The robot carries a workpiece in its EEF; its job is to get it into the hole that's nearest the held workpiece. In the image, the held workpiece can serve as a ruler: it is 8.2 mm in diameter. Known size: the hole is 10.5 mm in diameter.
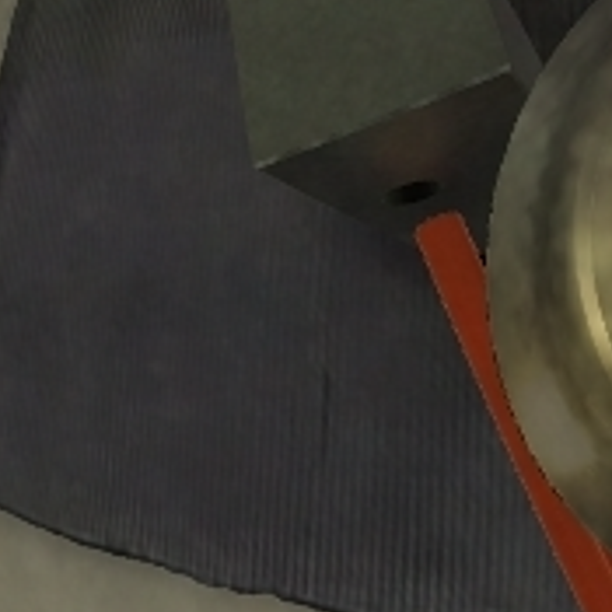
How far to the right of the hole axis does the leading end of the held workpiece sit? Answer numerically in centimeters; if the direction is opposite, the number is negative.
0.25
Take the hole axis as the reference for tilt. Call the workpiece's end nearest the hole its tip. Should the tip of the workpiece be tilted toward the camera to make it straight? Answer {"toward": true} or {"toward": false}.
{"toward": true}
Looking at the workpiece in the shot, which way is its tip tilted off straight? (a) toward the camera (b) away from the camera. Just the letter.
b
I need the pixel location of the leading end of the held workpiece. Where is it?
[437, 224]
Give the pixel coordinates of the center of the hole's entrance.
[413, 193]
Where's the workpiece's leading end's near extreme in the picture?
[435, 215]
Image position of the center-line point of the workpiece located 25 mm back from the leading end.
[497, 361]
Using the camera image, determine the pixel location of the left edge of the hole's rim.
[382, 201]
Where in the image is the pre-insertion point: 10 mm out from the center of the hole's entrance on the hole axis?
[428, 248]
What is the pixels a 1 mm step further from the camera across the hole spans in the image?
1.9
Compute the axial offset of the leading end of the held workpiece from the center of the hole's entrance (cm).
0.64 cm
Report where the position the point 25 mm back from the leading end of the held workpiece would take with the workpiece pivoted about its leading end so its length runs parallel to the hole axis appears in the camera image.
[478, 369]
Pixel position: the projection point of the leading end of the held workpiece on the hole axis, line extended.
[422, 228]
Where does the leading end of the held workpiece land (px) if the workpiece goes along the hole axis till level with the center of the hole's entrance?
[427, 189]
